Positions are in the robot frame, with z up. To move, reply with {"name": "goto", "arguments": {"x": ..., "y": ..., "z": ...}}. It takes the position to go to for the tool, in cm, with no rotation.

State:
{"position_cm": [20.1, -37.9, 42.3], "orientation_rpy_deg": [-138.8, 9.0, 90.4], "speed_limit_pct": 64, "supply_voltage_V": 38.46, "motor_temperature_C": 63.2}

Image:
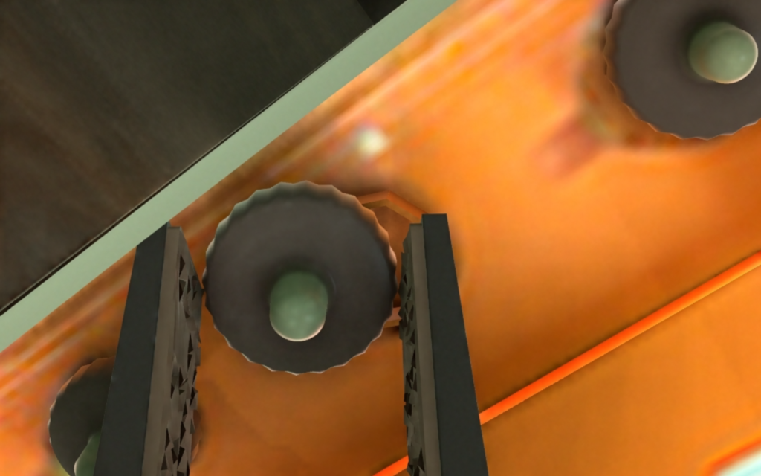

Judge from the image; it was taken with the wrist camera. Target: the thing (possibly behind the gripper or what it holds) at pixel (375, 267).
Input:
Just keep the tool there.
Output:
{"name": "goto", "arguments": {"x": 20.1, "y": -37.9, "z": 42.3}}
